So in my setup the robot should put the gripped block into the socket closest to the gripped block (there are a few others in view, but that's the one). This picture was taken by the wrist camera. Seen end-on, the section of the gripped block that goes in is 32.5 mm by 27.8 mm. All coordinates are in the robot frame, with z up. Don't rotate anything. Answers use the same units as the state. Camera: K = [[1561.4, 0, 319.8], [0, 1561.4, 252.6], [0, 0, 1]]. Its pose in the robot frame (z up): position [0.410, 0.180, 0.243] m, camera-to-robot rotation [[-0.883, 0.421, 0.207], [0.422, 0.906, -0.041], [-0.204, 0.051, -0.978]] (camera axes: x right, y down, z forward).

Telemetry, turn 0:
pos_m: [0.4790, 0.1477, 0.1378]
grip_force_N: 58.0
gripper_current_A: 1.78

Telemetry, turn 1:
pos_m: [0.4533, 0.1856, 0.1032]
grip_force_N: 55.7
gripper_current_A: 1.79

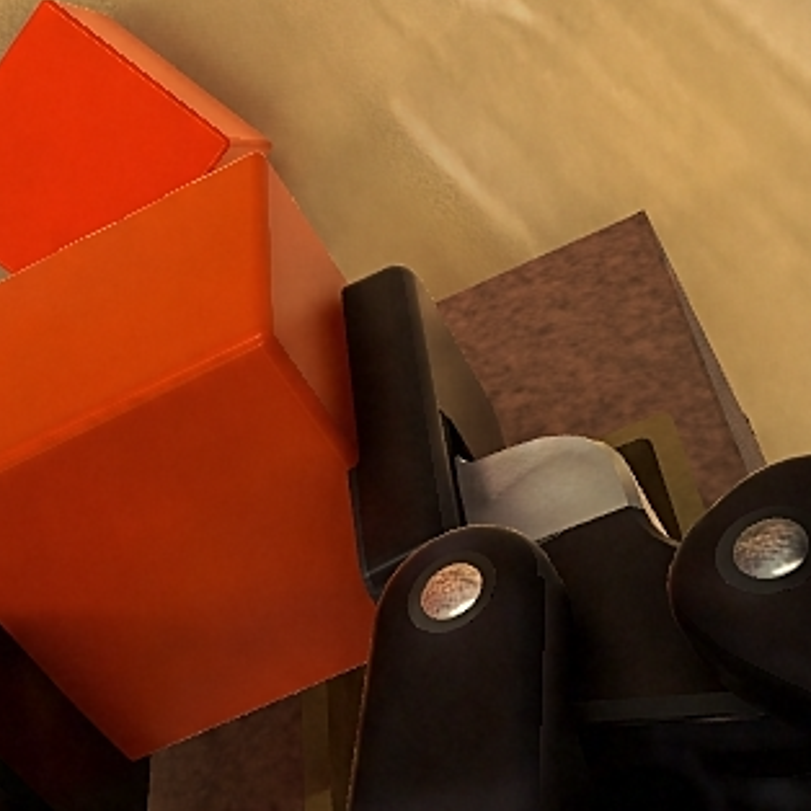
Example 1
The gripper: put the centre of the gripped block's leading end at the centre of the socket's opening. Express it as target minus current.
[-0.0134, 0.0131, -0.0128]
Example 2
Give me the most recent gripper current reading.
1.79 A
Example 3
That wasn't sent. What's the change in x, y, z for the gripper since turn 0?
[-0.0257, 0.0379, -0.0346]
